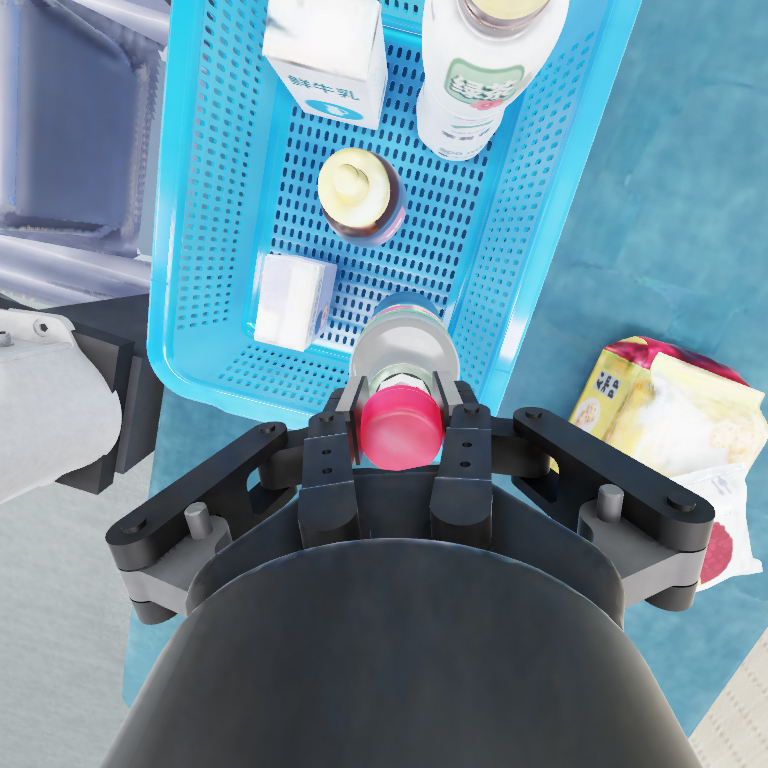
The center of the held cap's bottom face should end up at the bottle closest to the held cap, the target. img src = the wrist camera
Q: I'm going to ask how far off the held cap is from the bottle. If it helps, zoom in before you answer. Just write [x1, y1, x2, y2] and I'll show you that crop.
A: [340, 350, 460, 470]
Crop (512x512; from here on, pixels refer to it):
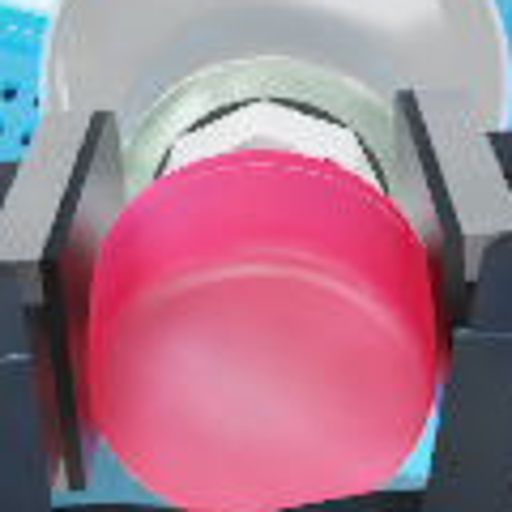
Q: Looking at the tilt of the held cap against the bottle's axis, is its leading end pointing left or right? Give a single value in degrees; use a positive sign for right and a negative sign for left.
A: -1
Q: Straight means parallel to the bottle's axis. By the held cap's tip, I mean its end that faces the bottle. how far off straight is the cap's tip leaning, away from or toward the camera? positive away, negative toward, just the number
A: -10°
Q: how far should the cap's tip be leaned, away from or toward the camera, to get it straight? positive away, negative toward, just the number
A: +10°
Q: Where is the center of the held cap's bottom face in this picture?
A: (261, 297)
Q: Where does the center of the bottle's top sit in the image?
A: (267, 261)
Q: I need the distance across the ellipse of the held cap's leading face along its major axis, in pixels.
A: 338
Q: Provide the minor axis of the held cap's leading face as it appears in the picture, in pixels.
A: 286
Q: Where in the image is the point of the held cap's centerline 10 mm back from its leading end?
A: (261, 359)
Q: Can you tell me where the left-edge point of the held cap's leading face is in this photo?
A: (92, 292)
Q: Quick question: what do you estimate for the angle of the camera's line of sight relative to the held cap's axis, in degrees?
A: 32
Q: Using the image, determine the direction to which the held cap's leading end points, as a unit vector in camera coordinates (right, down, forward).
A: [0.03, -0.46, 0.89]
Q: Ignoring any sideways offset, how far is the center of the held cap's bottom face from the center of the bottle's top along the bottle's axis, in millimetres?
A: 10.2 mm
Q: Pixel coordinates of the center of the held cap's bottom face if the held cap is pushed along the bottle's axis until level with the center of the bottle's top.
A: (262, 258)
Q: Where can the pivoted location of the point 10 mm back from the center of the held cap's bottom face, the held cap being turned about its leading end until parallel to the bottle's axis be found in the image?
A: (259, 340)
